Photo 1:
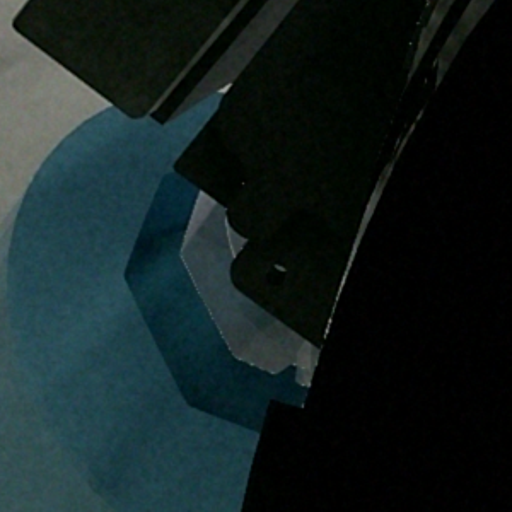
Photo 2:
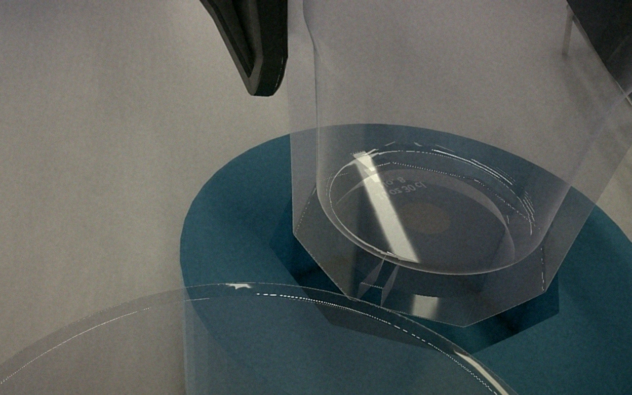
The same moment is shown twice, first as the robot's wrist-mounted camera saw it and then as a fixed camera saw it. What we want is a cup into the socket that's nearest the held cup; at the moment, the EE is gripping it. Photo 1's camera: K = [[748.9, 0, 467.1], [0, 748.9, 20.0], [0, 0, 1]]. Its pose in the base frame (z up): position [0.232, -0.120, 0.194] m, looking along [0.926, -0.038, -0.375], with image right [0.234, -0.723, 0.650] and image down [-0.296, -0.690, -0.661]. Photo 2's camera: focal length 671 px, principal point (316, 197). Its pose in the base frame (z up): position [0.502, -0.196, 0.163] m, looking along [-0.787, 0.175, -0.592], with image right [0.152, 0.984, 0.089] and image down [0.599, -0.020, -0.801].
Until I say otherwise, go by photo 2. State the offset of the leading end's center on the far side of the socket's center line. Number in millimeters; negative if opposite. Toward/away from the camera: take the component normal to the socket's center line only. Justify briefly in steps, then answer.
Photo 2: leading end at (421, 232), socket at (416, 240)
Photo 1: leading end at (304, 263), socket at (280, 283)
Let g be the gap along the axis, d the offset away from photo 2's camera, and s the offset to the right in photo 2
s ≈ 0.7 mm
In photo 2 it looks 2.3 mm out along the axis: 0.78 g + 0.62 d = 2.3
In photo 1 it looks 7.2 mm out along the axis: 0.71 g - 0.68 d + 0.2 s = 7.2
Solving: g = 6.1 mm, d = -4.0 mm
Final answer: -4.0
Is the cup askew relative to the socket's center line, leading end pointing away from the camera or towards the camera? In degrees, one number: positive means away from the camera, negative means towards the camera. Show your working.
Leading end at (421, 232)
50 mm back along its center line: (465, 48)
If it were straight, that would be at (464, 49)
The difference has a component of 1.6 px away from the camera
At about 1.85 px/mm, that's 1.6 / 1.85 = 0.9 mm
Its back end leans asin(0.9 / 50) = 1° that way, so its leading end points towards the camera
Final answer: -1
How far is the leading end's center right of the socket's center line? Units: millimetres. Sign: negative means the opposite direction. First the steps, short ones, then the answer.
Leading end at (421, 232), socket at (416, 240)
Gap along the axis ≈ 6.1 mm
Pushed straight in, it lands at (417, 250)
Its miss has a component of 2.7 px right
Scale that way ≈ 3.86 px/mm
Offset = 2.7 / 3.86 = 0.7 mm
Final answer: 0.7
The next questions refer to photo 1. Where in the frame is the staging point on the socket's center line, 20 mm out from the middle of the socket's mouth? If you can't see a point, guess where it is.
(327, 238)
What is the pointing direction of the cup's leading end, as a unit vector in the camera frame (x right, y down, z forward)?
[-0.64, 0.66, 0.39]
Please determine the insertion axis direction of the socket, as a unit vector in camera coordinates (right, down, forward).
[-0.65, 0.66, 0.38]
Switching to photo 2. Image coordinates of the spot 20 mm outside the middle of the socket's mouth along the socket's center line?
(431, 178)
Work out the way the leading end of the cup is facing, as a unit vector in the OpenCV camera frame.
[-0.10, 0.81, 0.58]
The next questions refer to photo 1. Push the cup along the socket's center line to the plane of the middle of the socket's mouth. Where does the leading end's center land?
(290, 276)
